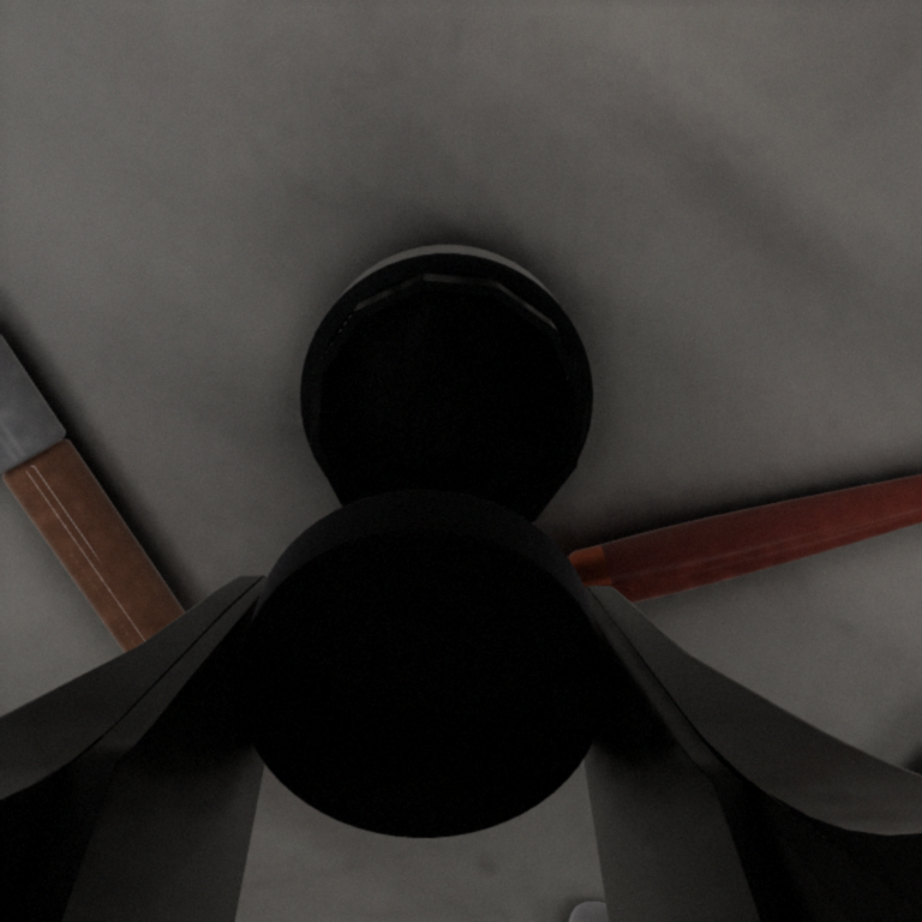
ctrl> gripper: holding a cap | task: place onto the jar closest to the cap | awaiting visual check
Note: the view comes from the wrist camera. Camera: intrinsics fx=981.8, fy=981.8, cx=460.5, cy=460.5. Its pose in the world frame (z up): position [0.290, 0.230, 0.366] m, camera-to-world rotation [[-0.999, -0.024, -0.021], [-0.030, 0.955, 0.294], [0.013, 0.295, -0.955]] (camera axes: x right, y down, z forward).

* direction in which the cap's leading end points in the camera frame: [-0.01, -0.39, 0.92]
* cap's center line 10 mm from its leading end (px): (422, 684)
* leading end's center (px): (424, 642)
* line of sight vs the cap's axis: 33°
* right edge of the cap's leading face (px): (593, 646)
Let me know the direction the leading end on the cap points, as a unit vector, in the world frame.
[0.00, -0.10, -1.00]
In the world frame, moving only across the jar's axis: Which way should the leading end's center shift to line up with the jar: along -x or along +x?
-x
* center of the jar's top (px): (447, 420)
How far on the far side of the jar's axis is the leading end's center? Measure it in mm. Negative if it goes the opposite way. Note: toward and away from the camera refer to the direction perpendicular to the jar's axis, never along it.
28
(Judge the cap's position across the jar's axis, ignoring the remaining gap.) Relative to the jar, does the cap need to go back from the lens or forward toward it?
Forward toward the lens, 28 mm.
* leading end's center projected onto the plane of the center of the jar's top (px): (427, 592)
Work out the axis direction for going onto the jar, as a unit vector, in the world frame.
[0.00, 0.00, -1.00]
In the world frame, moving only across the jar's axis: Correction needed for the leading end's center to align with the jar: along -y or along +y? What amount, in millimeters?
-y, 28 mm
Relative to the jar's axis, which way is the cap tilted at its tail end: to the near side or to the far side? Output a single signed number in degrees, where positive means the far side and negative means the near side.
6
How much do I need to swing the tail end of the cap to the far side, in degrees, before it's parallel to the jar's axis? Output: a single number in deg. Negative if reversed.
-6
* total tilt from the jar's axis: 6°
